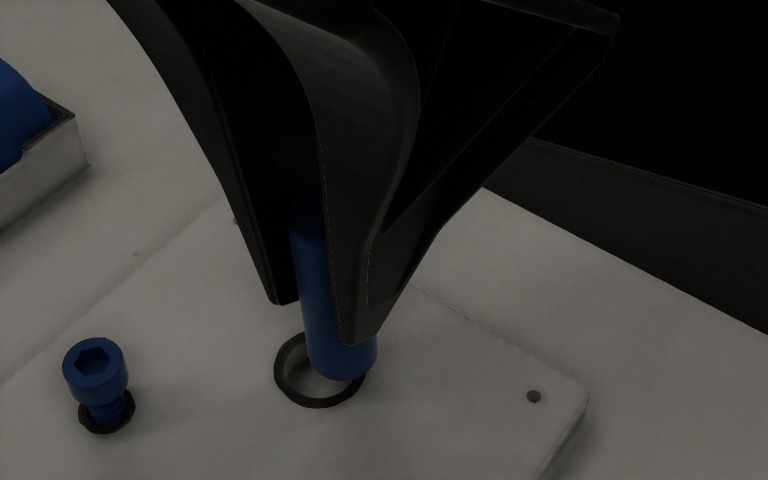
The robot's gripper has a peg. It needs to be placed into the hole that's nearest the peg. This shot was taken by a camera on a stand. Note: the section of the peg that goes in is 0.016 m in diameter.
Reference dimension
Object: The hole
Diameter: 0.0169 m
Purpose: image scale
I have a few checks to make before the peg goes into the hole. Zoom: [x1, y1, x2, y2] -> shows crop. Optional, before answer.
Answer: [230, 240, 440, 450]
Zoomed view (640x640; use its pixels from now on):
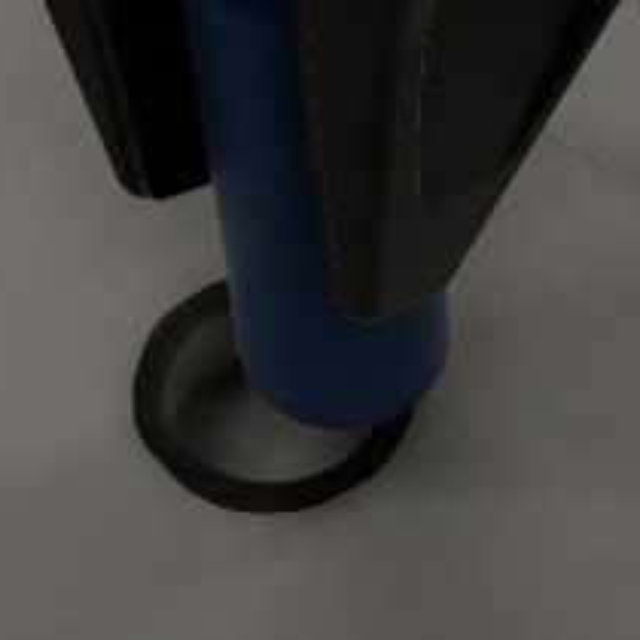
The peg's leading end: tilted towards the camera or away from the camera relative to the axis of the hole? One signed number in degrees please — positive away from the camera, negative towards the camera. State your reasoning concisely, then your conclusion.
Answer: If it were straight, the peg would be seen about 34° from end-on
It's seen about 31° from end-on
Its rear end leans 34 - 31 = 3° towards the camera, so its leading end points away from the camera
Answer: 3
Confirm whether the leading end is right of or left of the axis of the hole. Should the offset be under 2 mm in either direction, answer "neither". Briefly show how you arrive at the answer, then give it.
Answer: Leading end at [345, 339], hole at [273, 386]
Gap along the axis ≈ 7.8 mm
Pushed straight in, it lands at [345, 395]
Its miss has a component of 71.1 px right
Scale that way ≈ 12.94 px/mm
Offset = 71.1 / 12.94 = 5.5 mm
Answer: right
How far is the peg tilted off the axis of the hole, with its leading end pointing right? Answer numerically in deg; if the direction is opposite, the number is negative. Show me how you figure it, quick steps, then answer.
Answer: Leading end at [345, 339]
10 mm back along its center line: [337, 268]
If it were straight, that would be at [344, 262]
The difference has a component of 7.3 px left
At about 13.76 px/mm, that's 7.3 / 13.76 = 0.5 mm
Its rear end leans asin(0.5 / 10) = 3° that way, so its leading end points right
Answer: 3
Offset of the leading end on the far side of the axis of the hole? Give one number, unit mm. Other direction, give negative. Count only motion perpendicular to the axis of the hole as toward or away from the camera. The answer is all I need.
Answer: -1.0
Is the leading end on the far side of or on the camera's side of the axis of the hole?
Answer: camera's side
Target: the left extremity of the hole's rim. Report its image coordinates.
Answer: [162, 389]
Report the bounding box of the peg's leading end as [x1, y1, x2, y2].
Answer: [239, 250, 450, 432]
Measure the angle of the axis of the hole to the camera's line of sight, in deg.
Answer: 33
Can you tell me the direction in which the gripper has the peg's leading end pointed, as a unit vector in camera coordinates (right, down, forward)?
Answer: [0.02, 0.61, 0.79]
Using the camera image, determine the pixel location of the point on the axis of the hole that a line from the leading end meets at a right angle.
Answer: [271, 329]
